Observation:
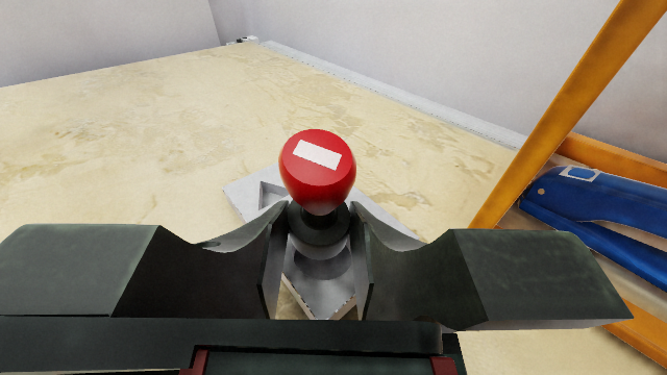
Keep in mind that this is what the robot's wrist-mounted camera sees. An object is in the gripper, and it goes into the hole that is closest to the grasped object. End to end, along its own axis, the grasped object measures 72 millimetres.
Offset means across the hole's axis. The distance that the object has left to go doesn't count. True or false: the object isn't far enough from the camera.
False
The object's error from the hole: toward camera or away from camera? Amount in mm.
Away from camera, 9.8 mm.
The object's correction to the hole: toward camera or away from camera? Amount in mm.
Toward camera, 9.8 mm.
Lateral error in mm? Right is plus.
-2.0 mm
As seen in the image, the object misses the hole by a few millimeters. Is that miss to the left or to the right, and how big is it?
To the left, 2.0 mm
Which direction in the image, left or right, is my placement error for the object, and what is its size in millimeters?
Left, 2.0 mm
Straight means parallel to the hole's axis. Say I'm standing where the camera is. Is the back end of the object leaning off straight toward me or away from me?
Toward
